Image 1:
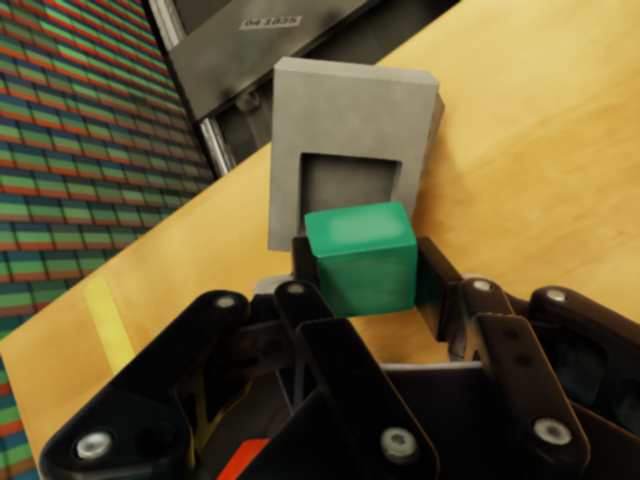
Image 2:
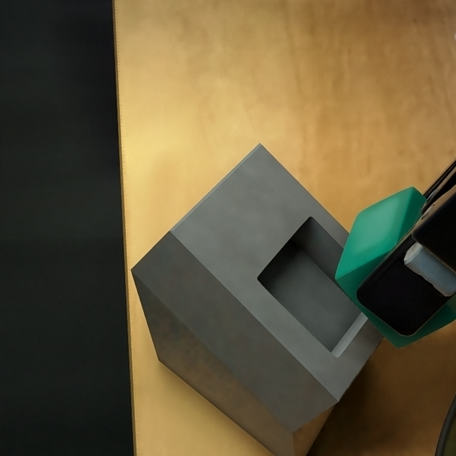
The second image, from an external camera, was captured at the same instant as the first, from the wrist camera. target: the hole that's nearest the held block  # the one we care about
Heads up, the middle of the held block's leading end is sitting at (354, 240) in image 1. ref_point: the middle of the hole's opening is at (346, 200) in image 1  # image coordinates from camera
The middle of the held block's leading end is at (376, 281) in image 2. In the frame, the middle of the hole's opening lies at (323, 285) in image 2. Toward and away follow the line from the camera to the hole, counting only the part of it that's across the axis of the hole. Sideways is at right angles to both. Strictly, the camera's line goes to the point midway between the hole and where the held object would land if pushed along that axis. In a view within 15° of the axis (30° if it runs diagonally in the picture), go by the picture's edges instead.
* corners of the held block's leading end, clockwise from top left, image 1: (303, 211), (401, 199), (399, 266), (313, 276)
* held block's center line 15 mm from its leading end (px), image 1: (359, 268)
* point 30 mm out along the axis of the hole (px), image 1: (345, 235)
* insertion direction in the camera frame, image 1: [0.05, -0.47, 0.88]
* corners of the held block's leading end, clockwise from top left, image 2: (356, 212), (417, 283), (396, 352), (331, 278)
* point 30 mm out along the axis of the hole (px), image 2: (378, 241)
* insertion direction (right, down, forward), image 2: [-0.51, 0.48, 0.71]
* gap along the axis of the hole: 13.9 mm
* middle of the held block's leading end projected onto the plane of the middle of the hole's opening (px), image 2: (351, 300)
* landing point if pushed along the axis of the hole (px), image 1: (354, 224)

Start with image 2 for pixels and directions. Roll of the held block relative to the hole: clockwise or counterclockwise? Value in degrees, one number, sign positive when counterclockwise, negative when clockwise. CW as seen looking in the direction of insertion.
10.5

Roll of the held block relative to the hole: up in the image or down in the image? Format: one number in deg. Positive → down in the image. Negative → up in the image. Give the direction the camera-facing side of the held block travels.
10.5

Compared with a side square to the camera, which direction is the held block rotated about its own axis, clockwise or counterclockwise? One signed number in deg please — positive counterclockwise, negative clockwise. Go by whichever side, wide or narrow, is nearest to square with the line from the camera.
28.1

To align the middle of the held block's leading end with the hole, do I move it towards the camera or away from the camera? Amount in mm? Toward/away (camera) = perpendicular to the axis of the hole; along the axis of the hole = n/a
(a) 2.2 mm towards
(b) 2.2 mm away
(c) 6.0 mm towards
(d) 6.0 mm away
c

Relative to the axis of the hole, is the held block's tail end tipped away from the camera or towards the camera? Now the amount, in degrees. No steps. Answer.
10.3 degrees away

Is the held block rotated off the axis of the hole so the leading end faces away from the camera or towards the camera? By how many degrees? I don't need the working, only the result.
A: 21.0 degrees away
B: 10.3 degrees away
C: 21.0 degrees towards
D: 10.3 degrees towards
D

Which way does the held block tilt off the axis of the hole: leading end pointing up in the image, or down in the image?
up
